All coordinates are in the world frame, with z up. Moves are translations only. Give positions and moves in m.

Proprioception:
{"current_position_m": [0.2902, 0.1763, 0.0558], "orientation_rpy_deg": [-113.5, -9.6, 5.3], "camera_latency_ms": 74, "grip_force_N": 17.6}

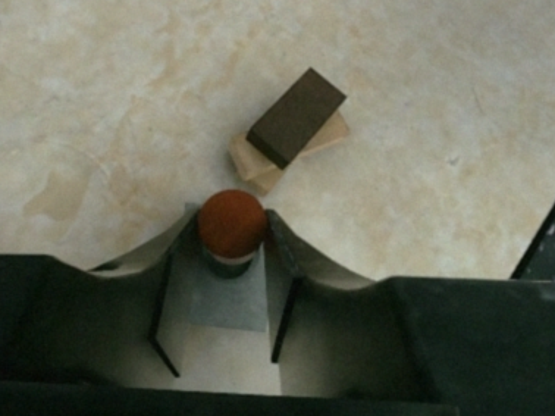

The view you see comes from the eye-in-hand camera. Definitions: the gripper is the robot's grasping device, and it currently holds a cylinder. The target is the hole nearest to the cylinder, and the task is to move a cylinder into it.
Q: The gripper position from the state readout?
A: [0.2902, 0.1763, 0.0558]
